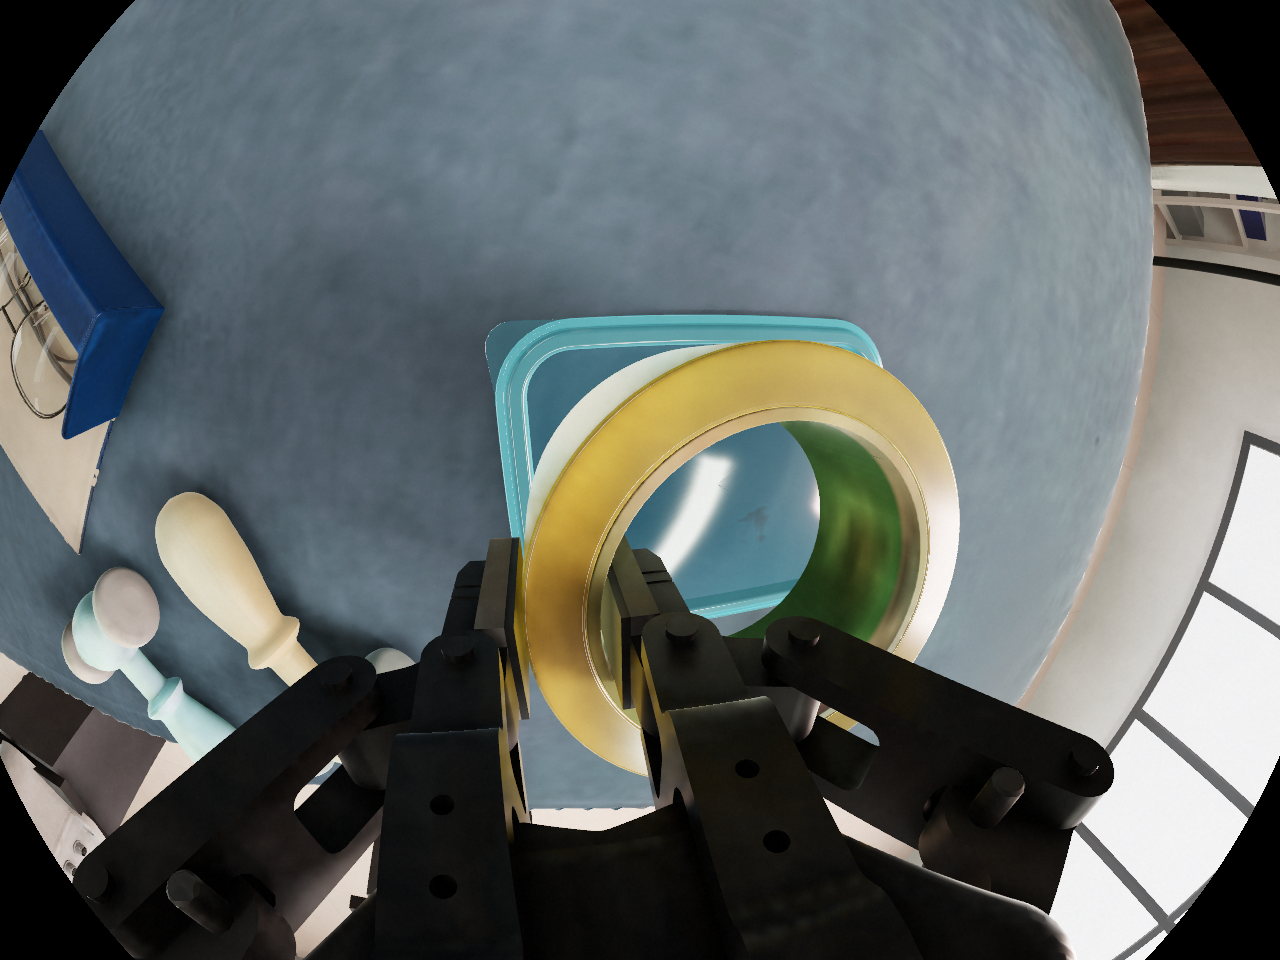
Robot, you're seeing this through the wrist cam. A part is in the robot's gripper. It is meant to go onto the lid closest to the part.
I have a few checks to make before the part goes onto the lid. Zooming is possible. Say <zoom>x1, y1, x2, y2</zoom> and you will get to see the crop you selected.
<zoom>300, 90, 1000, 790</zoom>
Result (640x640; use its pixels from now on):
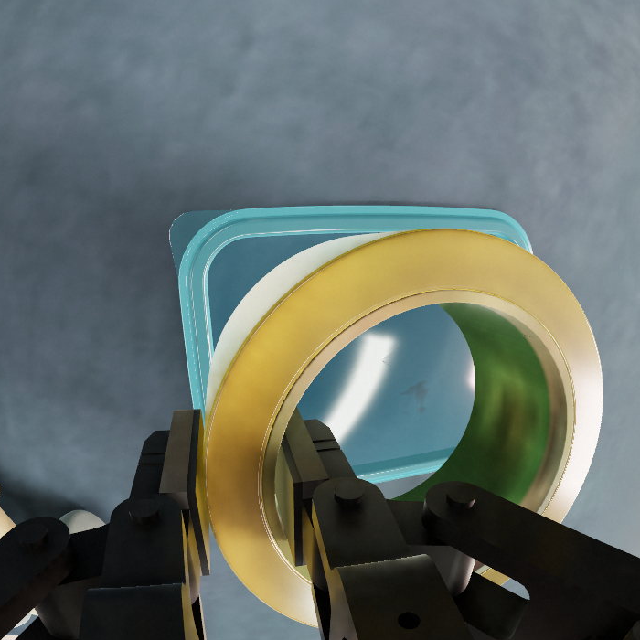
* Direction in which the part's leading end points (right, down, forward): [-0.20, -0.23, 0.95]
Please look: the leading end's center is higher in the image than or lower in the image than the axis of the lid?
Lower
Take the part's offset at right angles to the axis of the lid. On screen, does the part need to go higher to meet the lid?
Yes
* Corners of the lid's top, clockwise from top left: [181, 223], [536, 219], [508, 453], [217, 506]
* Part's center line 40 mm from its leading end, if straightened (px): [428, 469]
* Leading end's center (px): [373, 403]
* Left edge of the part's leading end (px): [205, 418]
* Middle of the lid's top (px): [384, 362]
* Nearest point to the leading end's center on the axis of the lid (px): [412, 388]
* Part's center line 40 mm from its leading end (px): [427, 457]
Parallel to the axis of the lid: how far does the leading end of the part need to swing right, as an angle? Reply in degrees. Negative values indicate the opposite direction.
-1
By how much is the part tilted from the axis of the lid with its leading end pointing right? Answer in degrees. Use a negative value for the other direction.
1
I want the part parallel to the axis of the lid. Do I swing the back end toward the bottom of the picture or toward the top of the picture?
Down
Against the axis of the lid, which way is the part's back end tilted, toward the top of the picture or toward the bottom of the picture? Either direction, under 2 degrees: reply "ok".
Up
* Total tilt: 5 degrees
